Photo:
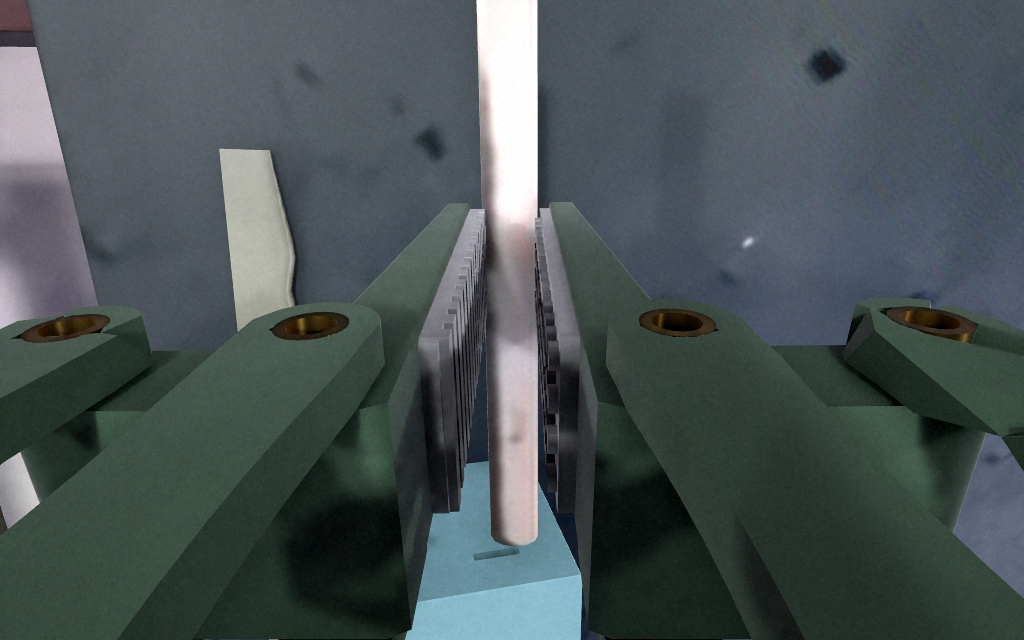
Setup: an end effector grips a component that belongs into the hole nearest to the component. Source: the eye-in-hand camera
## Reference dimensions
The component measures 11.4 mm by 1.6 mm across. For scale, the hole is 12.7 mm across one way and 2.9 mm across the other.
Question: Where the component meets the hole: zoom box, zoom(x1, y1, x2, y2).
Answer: zoom(340, 290, 690, 640)
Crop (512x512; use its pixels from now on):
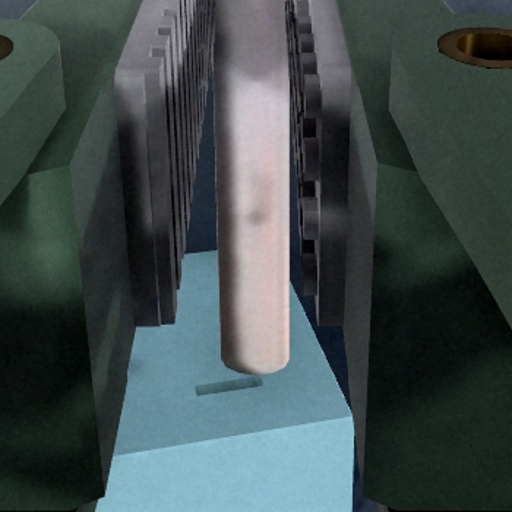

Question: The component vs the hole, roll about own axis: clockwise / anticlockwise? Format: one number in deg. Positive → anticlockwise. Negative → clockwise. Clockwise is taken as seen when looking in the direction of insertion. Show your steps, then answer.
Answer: Across its leading end, its midline runs from (226, 373) to (284, 373)
Matched to the hole, that would run from (226, 377) to (283, 369)
So it's rolled about 14° clockwise
So: -14

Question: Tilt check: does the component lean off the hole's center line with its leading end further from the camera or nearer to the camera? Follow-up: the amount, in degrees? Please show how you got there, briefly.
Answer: If it were straight, the component would be seen about 52° from end-on
It's seen about 53° from end-on
Its tail end leans 53 - 52 = 1° further from the camera, so its leading end points nearer to the camera
So: Nearer, 1°

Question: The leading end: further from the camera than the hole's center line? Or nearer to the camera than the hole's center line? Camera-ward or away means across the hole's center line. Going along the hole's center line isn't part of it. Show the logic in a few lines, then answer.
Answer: Leading end at (255, 373), hole at (228, 385)
Gap along the axis ≈ 12.9 mm
Pushed straight in, it lands at (256, 436)
Its miss has a component of 51.6 px nearer to the camera
Scale that way ≈ 3.95 px/mm
Offset = 51.6 / 3.95 = 13.1 mm
So: Nearer
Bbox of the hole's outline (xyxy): [193, 375, 263, 396]
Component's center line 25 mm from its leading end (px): (253, 238)
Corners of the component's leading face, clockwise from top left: (226, 369), (284, 370), (284, 376), (226, 376)
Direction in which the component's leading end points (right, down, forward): [0.01, 0.96, 0.28]
